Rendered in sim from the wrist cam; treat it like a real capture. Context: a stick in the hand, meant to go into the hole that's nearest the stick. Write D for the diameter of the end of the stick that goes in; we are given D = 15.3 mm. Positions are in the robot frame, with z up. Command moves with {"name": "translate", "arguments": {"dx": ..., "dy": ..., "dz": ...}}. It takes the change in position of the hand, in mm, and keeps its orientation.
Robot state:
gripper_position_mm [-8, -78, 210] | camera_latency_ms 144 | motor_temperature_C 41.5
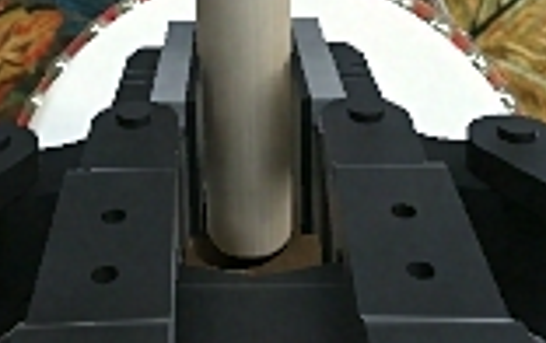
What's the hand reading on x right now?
-8 mm
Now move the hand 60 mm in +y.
{"name": "translate", "arguments": {"dx": 0, "dy": 60, "dz": 0}}
